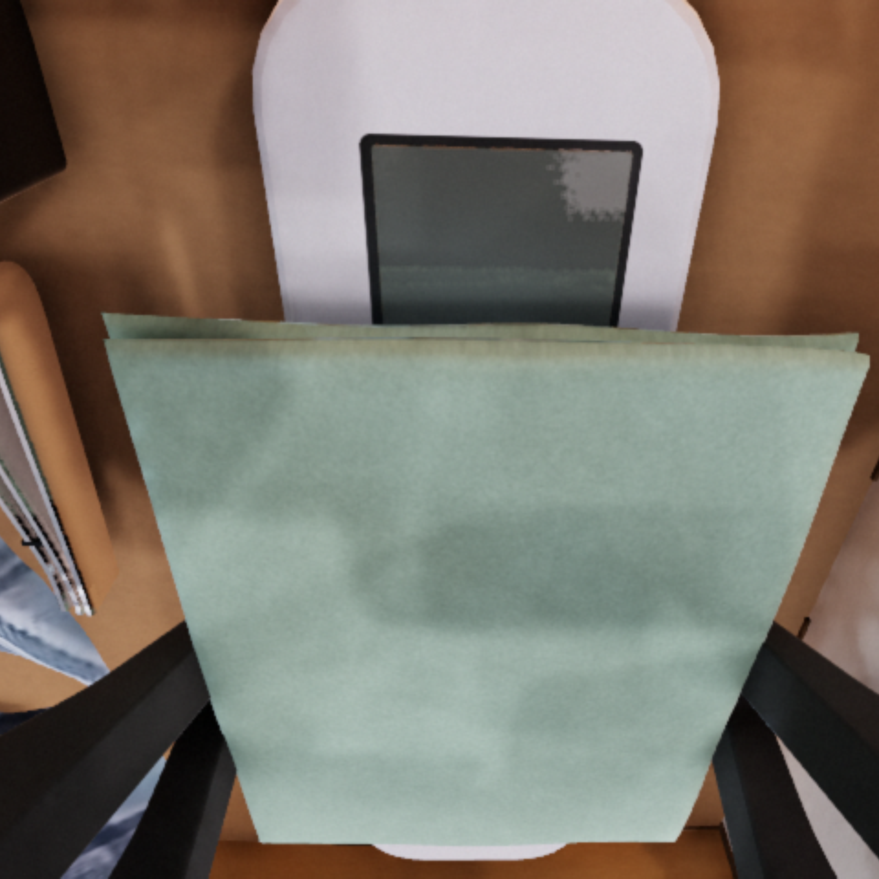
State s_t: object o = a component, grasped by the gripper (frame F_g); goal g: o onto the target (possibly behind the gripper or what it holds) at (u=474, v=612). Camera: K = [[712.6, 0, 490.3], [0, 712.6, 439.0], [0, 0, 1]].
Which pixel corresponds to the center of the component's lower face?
(478, 633)
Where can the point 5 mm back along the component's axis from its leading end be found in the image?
(478, 664)
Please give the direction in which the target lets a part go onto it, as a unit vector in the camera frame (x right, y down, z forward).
[-0.01, -0.58, 0.82]
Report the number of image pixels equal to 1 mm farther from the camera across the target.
4.9
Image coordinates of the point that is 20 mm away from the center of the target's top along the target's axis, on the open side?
(472, 746)
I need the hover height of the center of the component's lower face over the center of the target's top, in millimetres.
1.4 mm
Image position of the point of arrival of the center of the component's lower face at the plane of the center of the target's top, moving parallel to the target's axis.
(478, 625)
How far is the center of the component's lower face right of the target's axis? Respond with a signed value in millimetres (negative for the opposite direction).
0.6
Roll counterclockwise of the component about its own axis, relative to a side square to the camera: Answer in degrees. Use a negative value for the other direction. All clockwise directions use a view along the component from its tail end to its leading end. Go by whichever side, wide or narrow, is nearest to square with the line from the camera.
-1
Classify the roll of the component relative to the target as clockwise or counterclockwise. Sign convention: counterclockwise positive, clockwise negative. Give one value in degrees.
0
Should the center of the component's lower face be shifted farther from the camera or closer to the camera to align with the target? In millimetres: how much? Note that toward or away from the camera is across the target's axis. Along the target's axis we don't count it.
closer, 2.8 mm
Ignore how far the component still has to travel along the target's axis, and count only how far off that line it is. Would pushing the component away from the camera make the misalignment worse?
Yes
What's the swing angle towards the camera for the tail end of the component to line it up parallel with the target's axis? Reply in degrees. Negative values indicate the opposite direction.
1
